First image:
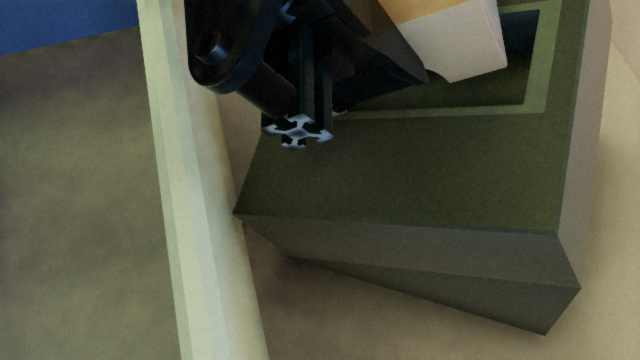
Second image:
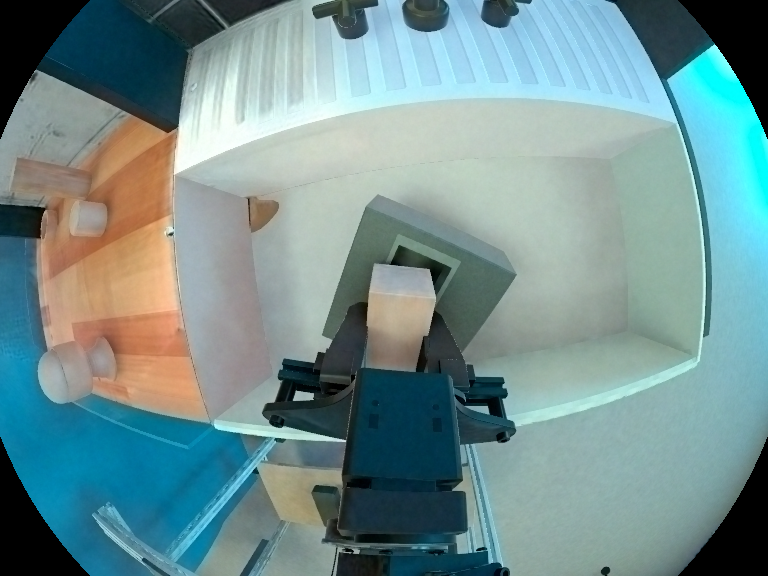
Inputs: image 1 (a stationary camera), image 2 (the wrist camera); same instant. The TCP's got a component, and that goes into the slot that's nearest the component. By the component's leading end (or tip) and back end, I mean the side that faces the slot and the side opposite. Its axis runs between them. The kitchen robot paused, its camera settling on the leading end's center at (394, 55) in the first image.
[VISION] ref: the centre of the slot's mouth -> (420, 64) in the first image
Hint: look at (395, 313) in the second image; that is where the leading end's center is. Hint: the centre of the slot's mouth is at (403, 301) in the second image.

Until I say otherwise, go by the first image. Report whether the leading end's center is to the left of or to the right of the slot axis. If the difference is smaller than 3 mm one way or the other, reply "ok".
left
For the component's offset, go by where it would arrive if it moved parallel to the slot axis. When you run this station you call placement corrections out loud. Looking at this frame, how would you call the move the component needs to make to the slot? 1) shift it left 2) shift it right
2
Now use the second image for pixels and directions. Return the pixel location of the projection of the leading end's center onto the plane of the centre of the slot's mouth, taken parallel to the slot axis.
(396, 310)
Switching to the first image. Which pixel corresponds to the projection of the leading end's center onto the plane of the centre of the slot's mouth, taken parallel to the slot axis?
(398, 62)
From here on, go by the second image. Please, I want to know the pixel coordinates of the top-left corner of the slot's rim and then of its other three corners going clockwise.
(398, 244), (452, 267), (405, 347), (361, 330)
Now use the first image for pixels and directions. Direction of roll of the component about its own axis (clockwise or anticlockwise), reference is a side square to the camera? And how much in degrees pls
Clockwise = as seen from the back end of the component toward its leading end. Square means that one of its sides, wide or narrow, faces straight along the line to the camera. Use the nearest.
clockwise, 23 deg
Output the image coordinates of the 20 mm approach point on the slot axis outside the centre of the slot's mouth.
(393, 17)
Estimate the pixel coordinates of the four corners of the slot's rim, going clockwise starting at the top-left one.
(340, 33), (540, 8), (523, 104), (314, 113)
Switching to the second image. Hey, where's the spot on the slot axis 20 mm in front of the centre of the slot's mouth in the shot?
(398, 322)
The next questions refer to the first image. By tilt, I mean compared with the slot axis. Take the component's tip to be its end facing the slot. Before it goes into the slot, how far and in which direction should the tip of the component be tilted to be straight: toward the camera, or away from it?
7° toward the camera
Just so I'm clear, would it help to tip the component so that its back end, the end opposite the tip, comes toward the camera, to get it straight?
No
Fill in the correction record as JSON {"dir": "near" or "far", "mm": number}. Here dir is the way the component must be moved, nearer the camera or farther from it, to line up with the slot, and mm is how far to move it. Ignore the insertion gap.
{"dir": "near", "mm": 5}
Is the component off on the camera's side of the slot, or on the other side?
the other side
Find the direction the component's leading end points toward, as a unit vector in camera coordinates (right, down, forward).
[0.46, 0.37, 0.81]
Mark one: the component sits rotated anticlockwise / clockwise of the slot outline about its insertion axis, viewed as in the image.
anticlockwise
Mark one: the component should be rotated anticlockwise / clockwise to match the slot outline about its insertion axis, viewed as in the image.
clockwise
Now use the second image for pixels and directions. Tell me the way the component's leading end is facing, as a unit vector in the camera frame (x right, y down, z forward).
[0.04, -0.49, 0.87]
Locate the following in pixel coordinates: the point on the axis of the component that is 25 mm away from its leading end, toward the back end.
(395, 342)
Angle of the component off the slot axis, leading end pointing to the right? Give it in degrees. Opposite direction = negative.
-7
